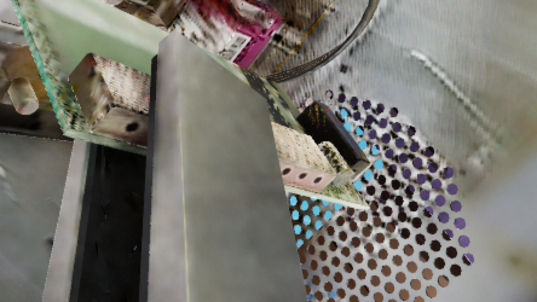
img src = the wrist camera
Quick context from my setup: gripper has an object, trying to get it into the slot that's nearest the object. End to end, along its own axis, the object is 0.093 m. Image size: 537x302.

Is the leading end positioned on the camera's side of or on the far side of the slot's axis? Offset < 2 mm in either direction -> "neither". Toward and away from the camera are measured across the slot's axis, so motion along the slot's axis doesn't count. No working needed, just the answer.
Camera's side

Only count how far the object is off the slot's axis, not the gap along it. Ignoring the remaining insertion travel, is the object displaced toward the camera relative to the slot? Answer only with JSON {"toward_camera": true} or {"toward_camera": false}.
{"toward_camera": true}

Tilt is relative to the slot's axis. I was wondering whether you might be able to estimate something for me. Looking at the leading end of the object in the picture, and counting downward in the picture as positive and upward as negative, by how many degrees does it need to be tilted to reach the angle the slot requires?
-6°

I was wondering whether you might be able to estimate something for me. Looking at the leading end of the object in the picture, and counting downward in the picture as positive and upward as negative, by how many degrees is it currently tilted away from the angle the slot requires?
+6°

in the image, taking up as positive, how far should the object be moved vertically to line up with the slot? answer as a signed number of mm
+10.8 mm

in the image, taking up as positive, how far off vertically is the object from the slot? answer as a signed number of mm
-10.8 mm

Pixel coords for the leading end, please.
(329, 133)

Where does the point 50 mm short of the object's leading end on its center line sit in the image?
(211, 85)

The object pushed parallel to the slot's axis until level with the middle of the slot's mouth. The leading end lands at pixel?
(429, 154)

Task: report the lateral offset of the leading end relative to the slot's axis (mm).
15.1 mm
